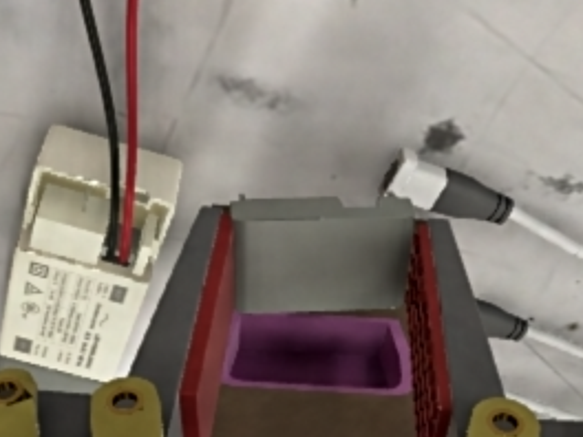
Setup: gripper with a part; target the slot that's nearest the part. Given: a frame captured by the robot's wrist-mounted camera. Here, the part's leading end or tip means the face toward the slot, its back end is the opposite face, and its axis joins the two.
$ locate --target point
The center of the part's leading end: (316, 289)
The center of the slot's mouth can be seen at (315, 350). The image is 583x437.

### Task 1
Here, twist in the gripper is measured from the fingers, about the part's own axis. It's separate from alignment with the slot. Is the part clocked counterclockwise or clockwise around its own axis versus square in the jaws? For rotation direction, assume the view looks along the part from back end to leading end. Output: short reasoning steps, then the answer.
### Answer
Across its leading end, its midline runs from (231, 292) to (399, 286)
Square in the fingers, that would run from (232, 285) to (401, 294)
So it's rolled about 8° counterclockwise
Answer: Counterclockwise
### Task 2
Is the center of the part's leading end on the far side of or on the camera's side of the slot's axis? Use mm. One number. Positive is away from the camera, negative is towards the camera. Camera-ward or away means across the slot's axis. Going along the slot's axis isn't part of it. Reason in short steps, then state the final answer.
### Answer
Leading end at (316, 289), slot at (315, 350)
Gap along the axis ≈ 23.1 mm
Pushed straight in, it lands at (307, 349)
Its miss has a component of 0.3 px away from the camera
Scale that way ≈ 3.06 px/mm
Offset = 0.3 / 3.06 = 0.1 mm
Answer: 0.1
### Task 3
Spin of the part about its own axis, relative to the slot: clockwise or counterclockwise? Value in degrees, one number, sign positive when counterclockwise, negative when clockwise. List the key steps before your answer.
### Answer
Across its leading end, its midline runs from (231, 292) to (399, 286)
Matched to the slot, that would run from (231, 287) to (400, 291)
So it's rolled about 5° counterclockwise
Answer: 5
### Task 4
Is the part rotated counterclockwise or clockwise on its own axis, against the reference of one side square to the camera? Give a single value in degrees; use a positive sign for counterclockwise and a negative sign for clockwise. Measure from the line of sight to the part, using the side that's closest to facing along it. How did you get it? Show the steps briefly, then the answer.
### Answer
Across its leading end, its midline runs from (231, 292) to (399, 286)
Square to the camera, that would run from (232, 285) to (401, 293)
So it's rolled about 8° counterclockwise
Answer: 8
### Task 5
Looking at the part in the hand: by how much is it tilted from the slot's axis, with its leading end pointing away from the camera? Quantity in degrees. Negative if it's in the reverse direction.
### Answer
-11
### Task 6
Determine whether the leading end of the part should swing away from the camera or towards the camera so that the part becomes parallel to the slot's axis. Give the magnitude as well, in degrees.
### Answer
Away, 11°
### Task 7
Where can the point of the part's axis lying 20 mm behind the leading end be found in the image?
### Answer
(320, 216)
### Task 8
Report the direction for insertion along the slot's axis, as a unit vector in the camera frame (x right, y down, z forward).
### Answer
[-0.07, 0.67, 0.74]
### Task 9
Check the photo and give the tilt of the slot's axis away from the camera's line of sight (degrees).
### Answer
38°
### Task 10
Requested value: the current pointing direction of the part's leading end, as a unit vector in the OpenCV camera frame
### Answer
[-0.02, 0.81, 0.59]
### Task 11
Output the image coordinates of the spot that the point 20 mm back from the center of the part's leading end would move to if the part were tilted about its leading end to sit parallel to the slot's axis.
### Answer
(326, 228)
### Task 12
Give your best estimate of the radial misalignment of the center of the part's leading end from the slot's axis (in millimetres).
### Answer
2.1 mm
